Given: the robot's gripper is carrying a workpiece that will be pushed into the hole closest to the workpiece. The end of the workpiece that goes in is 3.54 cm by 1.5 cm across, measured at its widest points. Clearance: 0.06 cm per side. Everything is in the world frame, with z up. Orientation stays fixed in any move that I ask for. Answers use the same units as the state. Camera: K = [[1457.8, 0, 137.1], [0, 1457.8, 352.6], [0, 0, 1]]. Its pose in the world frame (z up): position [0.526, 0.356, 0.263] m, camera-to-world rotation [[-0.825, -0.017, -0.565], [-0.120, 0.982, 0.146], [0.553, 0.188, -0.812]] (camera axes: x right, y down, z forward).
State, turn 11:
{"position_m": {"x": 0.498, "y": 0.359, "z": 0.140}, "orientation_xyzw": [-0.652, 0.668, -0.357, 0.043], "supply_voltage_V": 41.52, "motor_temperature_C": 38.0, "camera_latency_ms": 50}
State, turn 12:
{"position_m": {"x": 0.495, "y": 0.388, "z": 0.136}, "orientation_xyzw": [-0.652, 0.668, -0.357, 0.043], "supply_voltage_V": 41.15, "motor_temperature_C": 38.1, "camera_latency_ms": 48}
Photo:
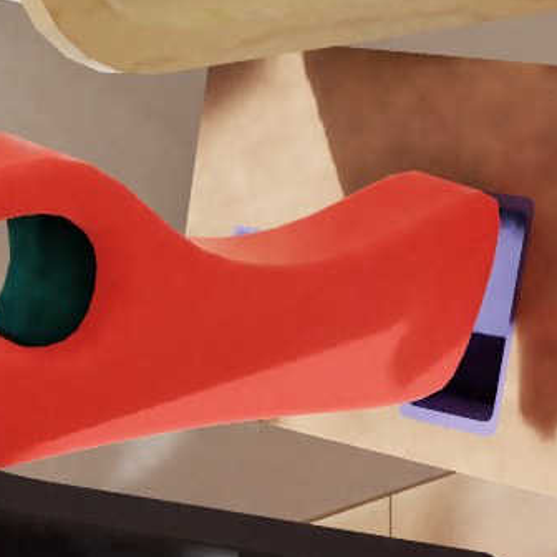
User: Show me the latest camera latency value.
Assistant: 48 ms
